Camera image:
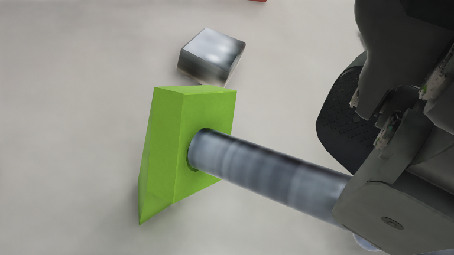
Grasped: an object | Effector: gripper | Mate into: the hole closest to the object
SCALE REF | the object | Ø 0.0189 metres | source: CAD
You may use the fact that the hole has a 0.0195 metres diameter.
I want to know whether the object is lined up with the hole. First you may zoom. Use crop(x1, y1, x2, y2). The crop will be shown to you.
crop(170, 35, 390, 255)
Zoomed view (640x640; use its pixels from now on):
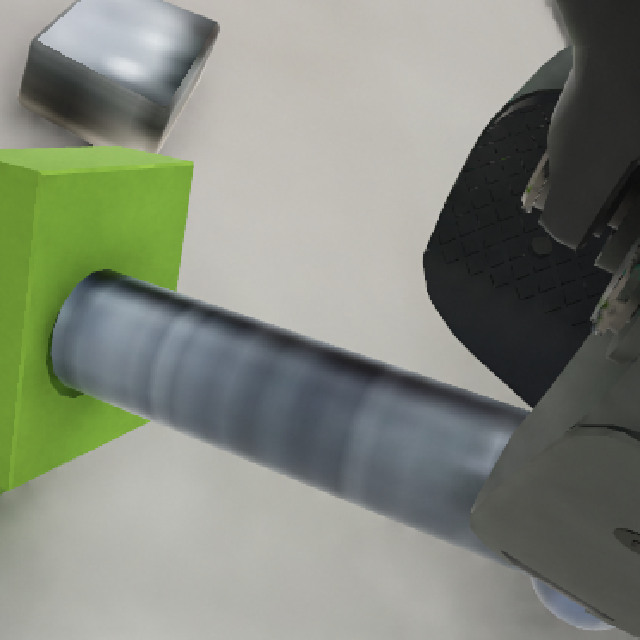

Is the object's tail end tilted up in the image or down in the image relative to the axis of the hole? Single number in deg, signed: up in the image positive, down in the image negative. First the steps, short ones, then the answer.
Leading end at (82, 325)
50 mm back along its center line: (390, 440)
If it were straight, that would be at (392, 432)
The difference has a component of 8.0 px down in the image
At about 7.98 px/mm, that's 8.0 / 7.98 = 1.0 mm
Its tail end leans asin(1.0 / 50) = 1° that way, so its leading end points up in the image
=> -1

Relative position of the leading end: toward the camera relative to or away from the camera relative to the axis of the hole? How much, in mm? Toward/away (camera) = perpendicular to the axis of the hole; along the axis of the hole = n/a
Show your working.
Leading end at (82, 325), hole at (88, 337)
Gap along the axis ≈ 0.2 mm
Pushed straight in, it lands at (81, 324)
Its miss has a component of 11.0 px toward the camera
Scale that way ≈ 3.62 px/mm
Offset = 11.0 / 3.62 = 3.0 mm
=> 3.0 mm toward

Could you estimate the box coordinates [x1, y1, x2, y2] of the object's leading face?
[44, 269, 116, 379]

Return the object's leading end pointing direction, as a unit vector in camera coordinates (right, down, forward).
[-0.82, -0.26, 0.51]

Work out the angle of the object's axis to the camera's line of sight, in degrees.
55

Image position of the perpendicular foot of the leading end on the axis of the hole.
(89, 338)

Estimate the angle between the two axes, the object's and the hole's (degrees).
1
